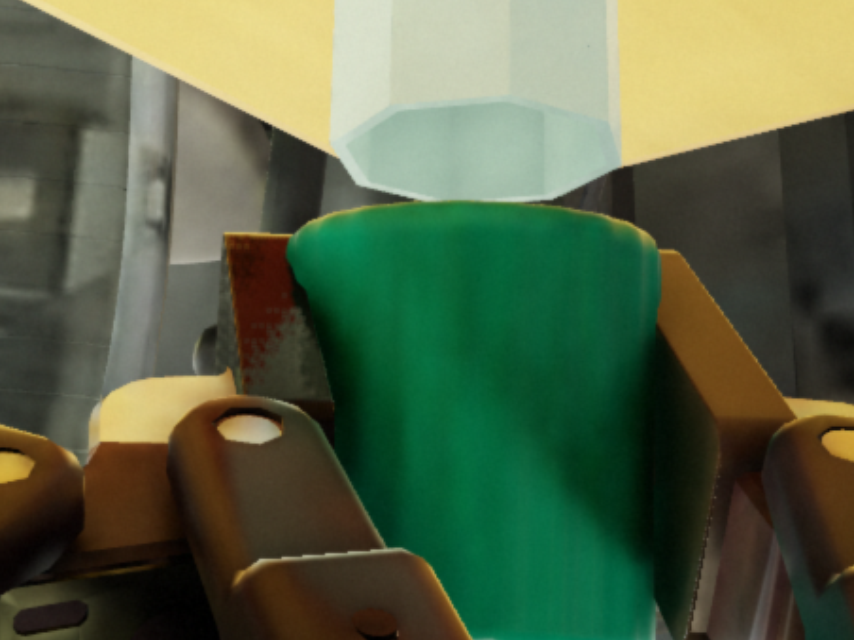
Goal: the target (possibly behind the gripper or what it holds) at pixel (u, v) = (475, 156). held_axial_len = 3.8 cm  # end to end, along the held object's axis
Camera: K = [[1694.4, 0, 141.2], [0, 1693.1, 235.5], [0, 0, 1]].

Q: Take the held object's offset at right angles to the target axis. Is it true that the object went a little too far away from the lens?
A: No
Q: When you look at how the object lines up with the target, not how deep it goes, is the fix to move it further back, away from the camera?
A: Yes
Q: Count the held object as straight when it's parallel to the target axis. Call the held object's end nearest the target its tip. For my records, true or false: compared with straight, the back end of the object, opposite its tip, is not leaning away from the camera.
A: False
